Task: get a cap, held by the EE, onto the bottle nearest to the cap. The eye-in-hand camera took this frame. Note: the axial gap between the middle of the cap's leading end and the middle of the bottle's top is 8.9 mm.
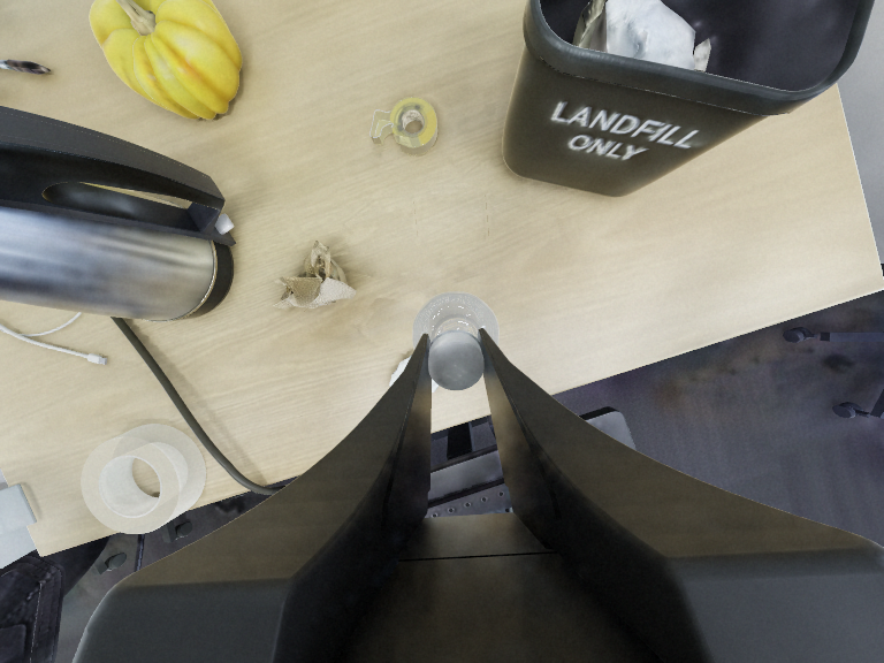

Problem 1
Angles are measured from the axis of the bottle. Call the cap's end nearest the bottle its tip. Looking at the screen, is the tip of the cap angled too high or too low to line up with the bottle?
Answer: Too high

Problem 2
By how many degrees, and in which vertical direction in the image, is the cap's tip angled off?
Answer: 15.9° up

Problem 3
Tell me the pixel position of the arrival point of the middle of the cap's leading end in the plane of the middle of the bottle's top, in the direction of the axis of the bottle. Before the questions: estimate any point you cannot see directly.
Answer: [454, 353]

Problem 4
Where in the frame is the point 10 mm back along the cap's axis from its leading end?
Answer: [456, 365]

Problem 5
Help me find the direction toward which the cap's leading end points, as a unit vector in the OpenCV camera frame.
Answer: [0.01, -0.34, 0.94]

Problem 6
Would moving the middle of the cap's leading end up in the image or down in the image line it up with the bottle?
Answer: up

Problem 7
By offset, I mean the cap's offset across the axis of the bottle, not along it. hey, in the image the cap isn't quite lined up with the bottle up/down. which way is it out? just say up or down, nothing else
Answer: down

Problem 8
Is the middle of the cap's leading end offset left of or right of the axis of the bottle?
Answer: left

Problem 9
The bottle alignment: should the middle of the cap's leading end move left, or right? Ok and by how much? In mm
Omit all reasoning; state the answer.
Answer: right, 1 mm

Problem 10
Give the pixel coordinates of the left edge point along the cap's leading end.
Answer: [426, 356]

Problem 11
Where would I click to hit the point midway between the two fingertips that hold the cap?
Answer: [451, 334]

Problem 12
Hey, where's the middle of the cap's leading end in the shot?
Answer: [455, 356]

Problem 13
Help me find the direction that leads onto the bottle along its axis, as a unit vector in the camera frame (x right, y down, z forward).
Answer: [0.03, -0.07, 1.00]

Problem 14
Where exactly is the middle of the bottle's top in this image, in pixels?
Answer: [457, 342]
